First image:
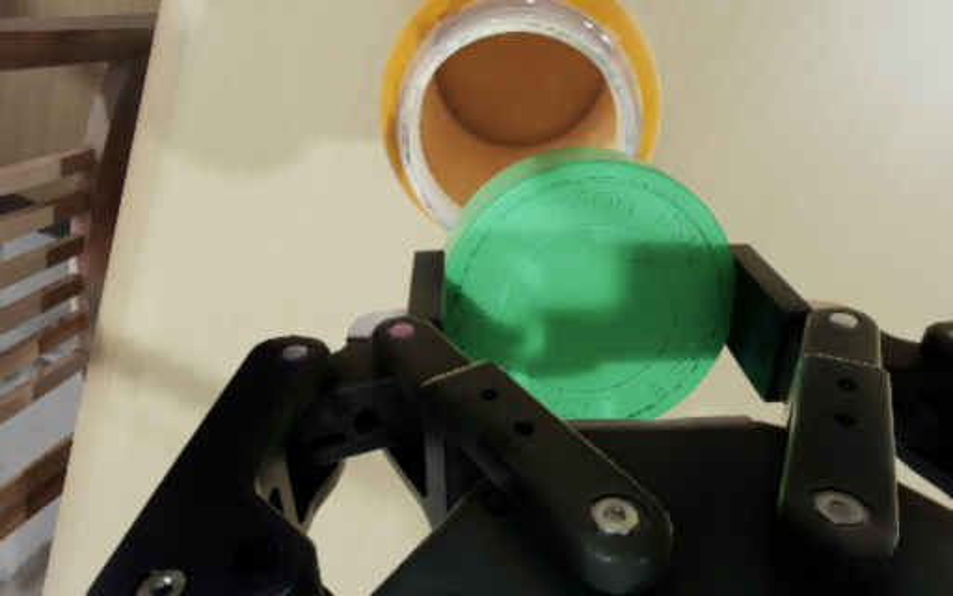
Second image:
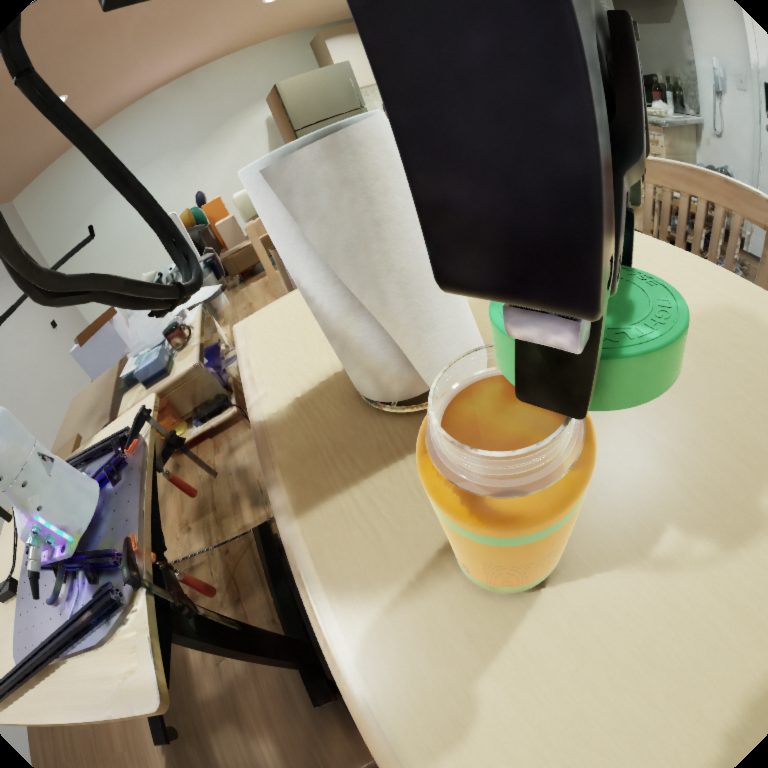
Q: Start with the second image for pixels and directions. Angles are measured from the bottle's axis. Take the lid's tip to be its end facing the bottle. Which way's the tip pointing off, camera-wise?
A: Toward the camera.

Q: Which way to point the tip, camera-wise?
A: Away from the camera.

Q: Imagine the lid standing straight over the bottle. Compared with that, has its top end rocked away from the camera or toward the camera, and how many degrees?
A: Away from the camera, 8 degrees.

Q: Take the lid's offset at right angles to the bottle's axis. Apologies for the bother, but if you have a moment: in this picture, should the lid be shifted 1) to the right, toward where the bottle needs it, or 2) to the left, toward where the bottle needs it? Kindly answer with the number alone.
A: 2

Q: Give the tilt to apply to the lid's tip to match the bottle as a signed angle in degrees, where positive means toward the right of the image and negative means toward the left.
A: -2°

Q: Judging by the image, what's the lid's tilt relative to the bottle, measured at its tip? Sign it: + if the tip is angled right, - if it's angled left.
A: 2°
